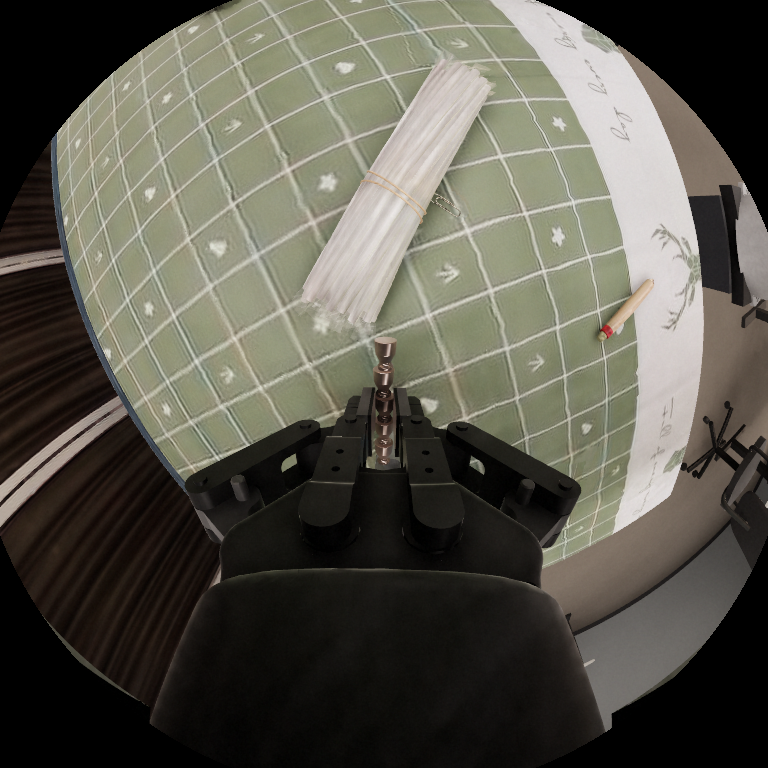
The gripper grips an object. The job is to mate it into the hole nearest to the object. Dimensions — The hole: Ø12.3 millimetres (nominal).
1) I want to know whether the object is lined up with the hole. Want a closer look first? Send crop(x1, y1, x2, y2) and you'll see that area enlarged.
crop(330, 390, 430, 490)
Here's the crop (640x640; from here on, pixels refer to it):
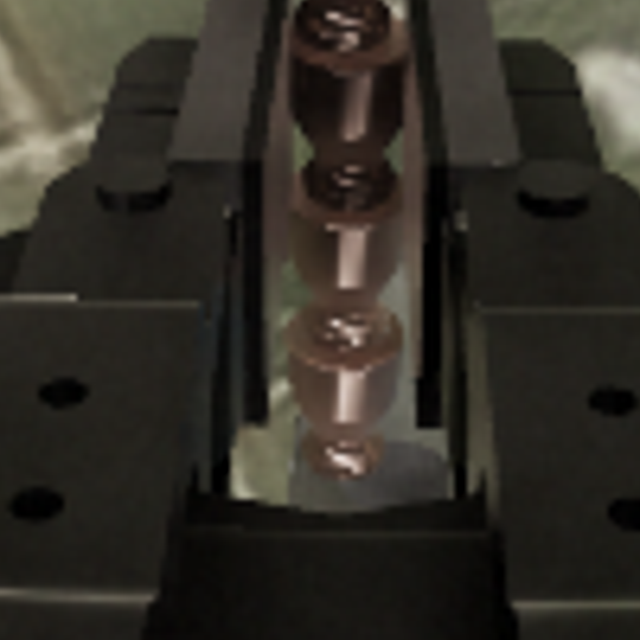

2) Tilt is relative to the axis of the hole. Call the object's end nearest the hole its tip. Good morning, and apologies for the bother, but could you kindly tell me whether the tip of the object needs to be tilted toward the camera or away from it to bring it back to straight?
Toward

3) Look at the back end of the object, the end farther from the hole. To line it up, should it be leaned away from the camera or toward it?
Away

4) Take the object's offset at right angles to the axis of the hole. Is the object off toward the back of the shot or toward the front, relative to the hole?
Toward the front

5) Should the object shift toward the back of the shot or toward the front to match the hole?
Toward the back
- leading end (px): (343, 456)
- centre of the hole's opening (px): (396, 476)
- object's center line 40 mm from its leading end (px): (346, 112)
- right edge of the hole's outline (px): (456, 483)
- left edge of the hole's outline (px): (336, 469)
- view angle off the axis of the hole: 51.0°

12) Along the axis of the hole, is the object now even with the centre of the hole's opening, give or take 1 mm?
no
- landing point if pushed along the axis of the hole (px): (339, 484)
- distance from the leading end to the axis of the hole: 6 mm
